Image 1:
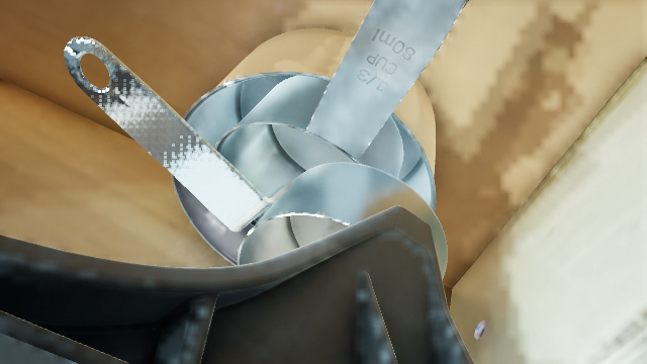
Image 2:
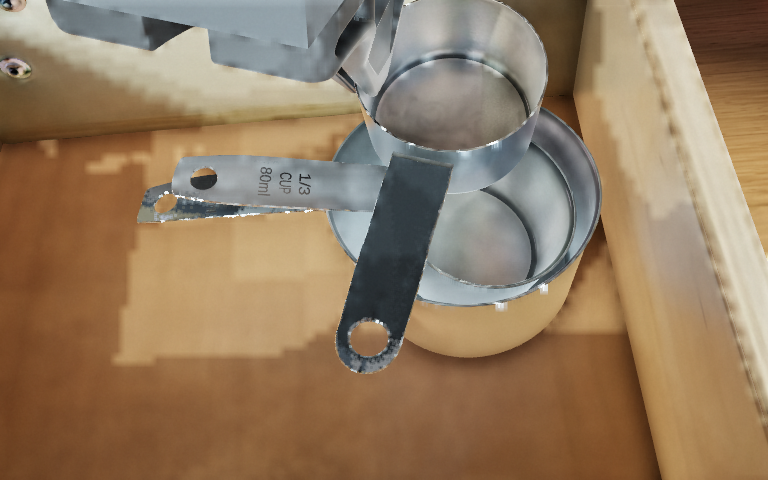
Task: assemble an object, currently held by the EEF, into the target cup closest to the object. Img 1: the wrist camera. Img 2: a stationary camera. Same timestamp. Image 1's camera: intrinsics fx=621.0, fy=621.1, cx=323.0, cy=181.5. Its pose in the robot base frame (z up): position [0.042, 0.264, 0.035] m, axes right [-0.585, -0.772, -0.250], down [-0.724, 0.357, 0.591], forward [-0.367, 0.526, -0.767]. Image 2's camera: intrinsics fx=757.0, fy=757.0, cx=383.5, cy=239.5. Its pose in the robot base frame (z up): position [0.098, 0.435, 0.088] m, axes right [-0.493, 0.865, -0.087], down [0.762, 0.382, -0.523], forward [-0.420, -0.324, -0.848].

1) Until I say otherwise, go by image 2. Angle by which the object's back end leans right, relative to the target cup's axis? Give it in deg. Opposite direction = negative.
2

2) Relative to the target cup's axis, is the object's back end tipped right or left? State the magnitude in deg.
2° right

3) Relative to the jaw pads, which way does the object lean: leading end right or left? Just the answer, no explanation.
left

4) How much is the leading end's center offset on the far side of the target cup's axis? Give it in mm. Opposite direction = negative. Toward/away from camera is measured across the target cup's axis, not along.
22

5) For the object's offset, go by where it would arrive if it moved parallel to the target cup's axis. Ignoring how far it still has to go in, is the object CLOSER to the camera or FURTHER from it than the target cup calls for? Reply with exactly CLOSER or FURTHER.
FURTHER

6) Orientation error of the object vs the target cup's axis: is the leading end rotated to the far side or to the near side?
far side

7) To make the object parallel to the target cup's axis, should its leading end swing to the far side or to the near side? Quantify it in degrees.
8° to the near side

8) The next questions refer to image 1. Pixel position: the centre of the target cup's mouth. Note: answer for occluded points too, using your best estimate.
[300, 196]

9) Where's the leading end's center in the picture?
[362, 233]

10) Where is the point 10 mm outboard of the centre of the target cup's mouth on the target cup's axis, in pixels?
[291, 216]

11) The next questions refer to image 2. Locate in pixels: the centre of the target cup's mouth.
[460, 186]

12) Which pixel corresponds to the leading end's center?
[450, 124]

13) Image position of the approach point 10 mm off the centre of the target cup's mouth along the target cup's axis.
[460, 167]

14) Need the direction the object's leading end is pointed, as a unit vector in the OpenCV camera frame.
[0.05, 0.41, 0.91]

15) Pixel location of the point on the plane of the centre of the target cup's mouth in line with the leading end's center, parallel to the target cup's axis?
[451, 133]

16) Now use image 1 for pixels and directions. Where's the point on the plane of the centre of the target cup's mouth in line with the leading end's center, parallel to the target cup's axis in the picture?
[365, 223]
